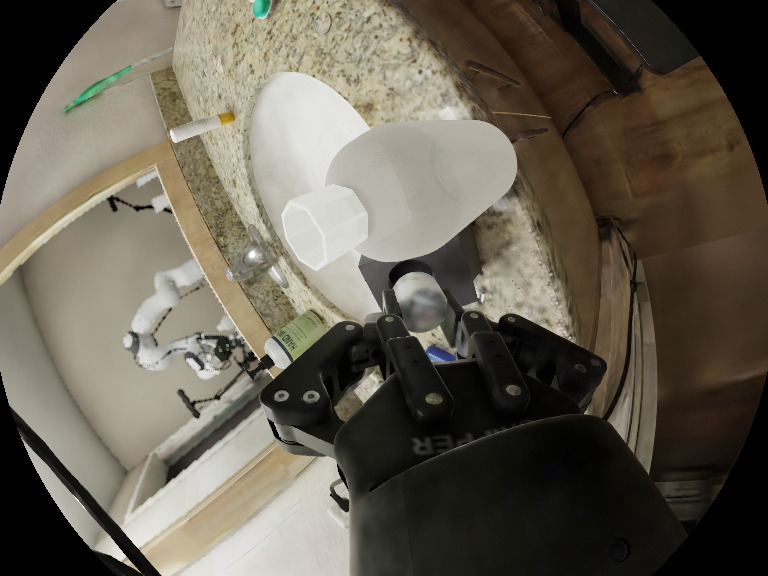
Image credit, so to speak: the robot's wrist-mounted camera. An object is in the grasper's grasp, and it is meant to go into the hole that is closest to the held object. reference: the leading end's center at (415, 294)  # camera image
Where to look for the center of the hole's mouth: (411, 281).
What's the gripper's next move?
Tilt the object's tail end 7° left and 4° away from the camera, pivoting on its leading end. Shift the object 1.7 mm left and 1.8 mm away from the camera. Then guide it straight in.

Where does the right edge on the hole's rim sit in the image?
(435, 278)

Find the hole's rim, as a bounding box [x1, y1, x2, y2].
[387, 259, 435, 300]

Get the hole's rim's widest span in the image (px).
47

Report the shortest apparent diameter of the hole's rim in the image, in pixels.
41

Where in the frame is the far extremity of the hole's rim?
(413, 300)

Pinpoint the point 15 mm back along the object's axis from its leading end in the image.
(420, 305)

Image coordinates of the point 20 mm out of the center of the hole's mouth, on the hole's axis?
(413, 296)

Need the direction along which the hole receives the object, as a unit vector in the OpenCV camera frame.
[0.03, -0.51, 0.86]

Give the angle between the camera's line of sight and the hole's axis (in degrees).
30

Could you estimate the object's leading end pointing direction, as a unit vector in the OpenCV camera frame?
[-0.08, -0.43, 0.90]

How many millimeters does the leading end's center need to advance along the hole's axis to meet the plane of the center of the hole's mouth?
20.4 mm

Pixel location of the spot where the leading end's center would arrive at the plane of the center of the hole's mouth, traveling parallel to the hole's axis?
(413, 278)

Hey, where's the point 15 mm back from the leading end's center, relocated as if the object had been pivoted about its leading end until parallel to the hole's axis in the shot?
(417, 307)

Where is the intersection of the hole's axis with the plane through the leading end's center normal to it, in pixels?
(413, 296)

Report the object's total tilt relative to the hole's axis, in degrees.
8
